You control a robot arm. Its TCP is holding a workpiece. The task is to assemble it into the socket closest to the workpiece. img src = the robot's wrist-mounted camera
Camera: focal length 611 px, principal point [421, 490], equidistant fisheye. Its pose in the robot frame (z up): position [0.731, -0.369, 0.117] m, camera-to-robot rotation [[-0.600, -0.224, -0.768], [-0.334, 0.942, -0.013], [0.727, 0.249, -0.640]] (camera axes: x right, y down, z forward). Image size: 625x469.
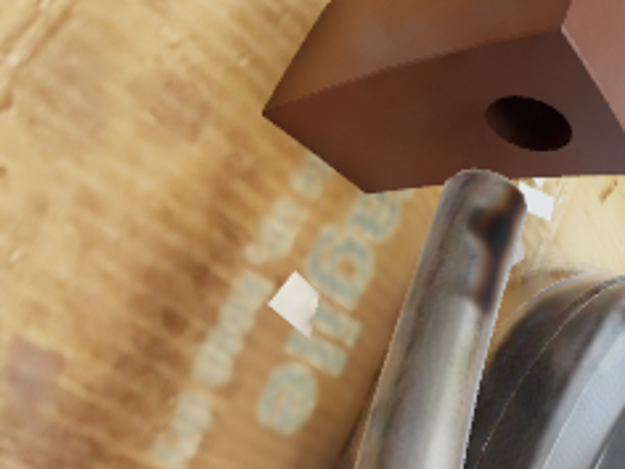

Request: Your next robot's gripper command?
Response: Swing the workpiece's back end 5 degrees left and 10 degrees away from the camera, pivoting on its leading end. Move the workpiece 0.26 cm right and 0.05 cm away from the camera. Then guide it straight in.
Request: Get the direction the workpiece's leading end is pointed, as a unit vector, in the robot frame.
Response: [-0.06, -0.98, -0.18]
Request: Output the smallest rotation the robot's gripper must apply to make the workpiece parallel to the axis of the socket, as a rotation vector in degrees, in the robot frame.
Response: [-10, 0, 4]
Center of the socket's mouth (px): [528, 124]
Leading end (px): [487, 189]
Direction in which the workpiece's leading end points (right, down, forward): [0.24, -0.96, 0.18]
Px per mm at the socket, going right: 5.9
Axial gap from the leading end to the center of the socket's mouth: 1.58 cm
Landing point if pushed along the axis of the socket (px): [514, 118]
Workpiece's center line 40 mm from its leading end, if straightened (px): [401, 418]
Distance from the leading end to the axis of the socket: 0.27 cm
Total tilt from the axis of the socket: 11 degrees
